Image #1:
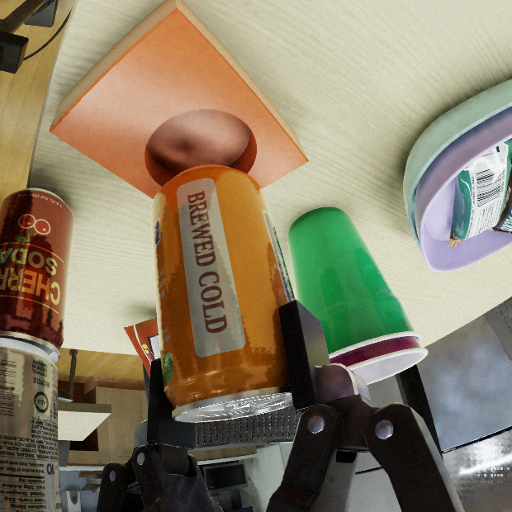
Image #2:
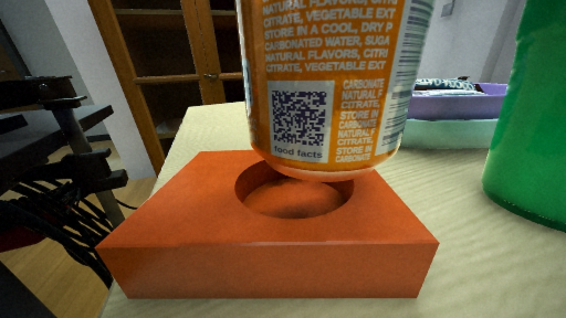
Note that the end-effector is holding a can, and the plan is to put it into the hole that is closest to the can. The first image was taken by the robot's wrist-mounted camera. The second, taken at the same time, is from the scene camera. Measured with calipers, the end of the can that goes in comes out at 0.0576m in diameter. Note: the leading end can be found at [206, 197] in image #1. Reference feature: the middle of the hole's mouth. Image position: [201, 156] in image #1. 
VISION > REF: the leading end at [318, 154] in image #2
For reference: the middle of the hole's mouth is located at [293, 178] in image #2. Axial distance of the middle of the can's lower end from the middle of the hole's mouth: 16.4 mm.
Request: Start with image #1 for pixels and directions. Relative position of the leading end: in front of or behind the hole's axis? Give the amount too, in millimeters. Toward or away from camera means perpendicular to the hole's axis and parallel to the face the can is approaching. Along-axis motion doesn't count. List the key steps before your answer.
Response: Image #1: leading end at [206, 197], hole at [201, 156]
Image #2: leading end at [318, 154], hole at [293, 178]
Let g be the gap along the axis, d the offset away from image #1's camera, and s the offset to the right in image #1
s ≈ -0.8 mm
In image #1 it looks 21.0 mm out along the axis: 0.64 g + 0.77 d = 21.0
In image #2 it looks 10.0 mm out along the axis: 0.86 g - 0.27 d + 0.43 s = 10.0
Solving: g = 16.3 mm, d = 13.7 mm
Final answer: behind, 13.7 mm
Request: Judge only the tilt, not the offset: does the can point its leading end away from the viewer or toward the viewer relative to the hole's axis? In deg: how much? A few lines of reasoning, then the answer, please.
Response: If it were straight, the can would be seen about 47° from end-on
It's seen about 48° from end-on
Its tail end leans 48 - 47 = 1° away from the viewer, so its leading end points toward the viewer
Final answer: toward, 1°
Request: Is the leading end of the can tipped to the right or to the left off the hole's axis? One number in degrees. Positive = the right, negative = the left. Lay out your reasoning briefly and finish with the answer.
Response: Leading end at [206, 197]
50 mm back along its center line: [221, 282]
If it were straight, that would be at [219, 281]
The difference has a component of 1.5 px to the right
At about 2.31 px/mm, that's 1.5 / 2.31 = 0.6 mm
Its tail end leans asin(0.6 / 50) = 1° that way, so its leading end points to the left
Final answer: -1
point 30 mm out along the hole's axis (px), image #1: [208, 198]
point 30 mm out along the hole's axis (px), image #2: [291, 120]
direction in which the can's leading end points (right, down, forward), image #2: [0.02, 0.91, 0.42]
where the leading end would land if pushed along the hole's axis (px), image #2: [317, 186]
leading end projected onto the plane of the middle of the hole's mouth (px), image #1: [202, 175]
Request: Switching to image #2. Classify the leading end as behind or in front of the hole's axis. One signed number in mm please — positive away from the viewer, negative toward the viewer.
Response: -7.1
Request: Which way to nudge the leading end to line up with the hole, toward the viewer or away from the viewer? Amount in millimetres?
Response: away, 7.1 mm
